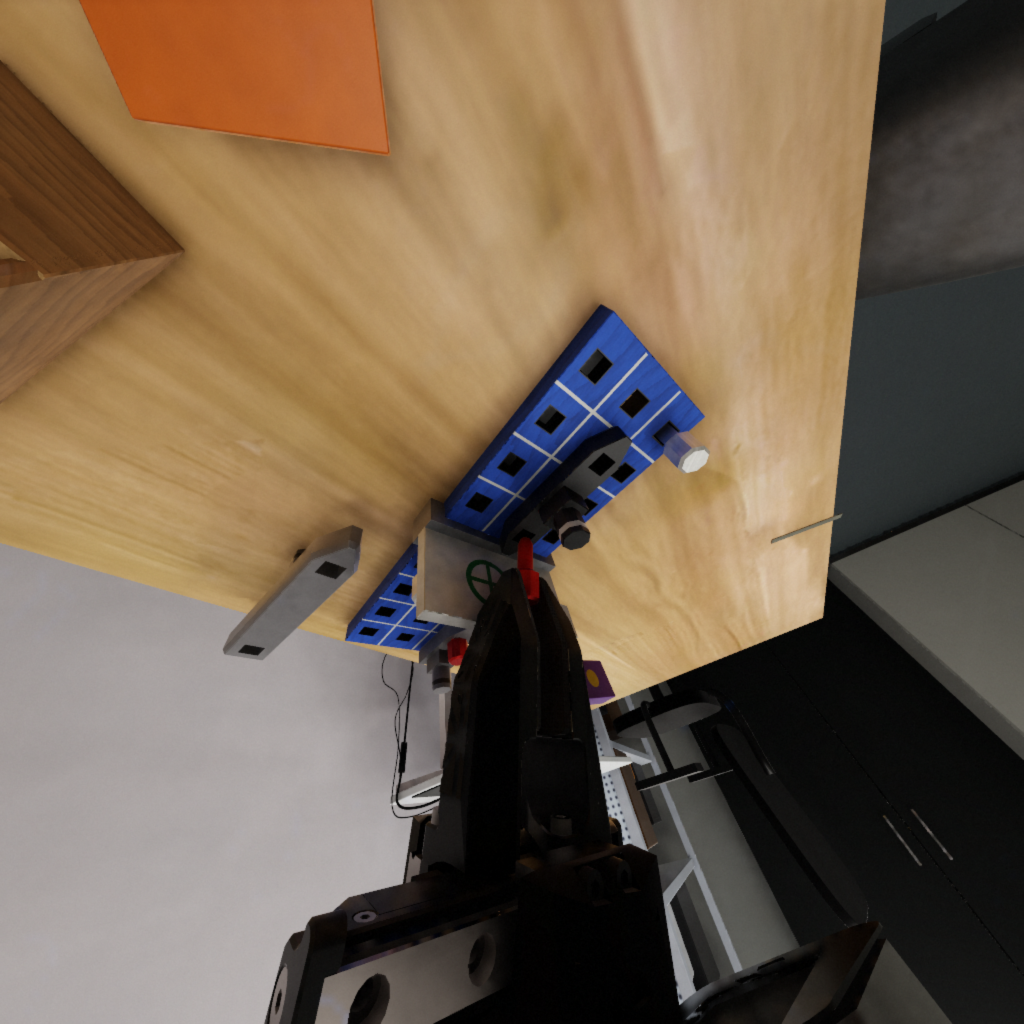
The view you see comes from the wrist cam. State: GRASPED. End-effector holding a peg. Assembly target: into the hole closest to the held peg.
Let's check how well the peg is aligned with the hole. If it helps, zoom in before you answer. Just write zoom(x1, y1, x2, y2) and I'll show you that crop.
zoom(460, 510, 570, 620)
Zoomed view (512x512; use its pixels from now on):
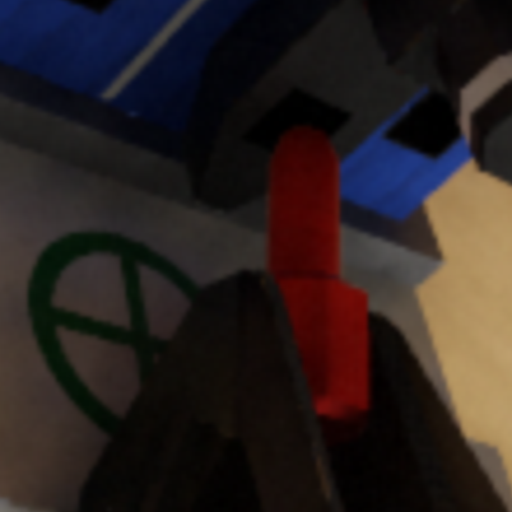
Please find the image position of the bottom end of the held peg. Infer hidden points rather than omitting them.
[304, 135]
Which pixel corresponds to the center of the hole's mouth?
[297, 126]
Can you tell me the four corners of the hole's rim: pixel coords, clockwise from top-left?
[239, 137], [294, 86], [355, 115], [300, 164]
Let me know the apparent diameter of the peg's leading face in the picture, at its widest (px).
57 px
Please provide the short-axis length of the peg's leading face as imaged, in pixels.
27 px
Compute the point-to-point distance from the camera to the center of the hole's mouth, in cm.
13.9 cm
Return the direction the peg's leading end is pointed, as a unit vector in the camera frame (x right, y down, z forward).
[0.03, -0.84, 0.54]
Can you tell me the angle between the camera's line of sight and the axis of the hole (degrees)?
49°
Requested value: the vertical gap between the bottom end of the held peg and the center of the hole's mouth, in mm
1.6 mm
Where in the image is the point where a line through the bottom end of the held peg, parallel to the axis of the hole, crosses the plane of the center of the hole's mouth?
[301, 122]
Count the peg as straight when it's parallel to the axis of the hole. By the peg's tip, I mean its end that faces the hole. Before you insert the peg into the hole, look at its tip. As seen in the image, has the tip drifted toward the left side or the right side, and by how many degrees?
The right side, 15 degrees
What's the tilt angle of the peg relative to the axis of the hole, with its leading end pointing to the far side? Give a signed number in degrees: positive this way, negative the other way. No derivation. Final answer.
-12
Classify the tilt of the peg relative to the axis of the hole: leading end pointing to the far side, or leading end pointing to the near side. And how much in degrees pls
near side, 12°
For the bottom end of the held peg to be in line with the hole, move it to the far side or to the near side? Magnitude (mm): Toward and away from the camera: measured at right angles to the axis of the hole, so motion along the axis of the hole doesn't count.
far side, 0.4 mm
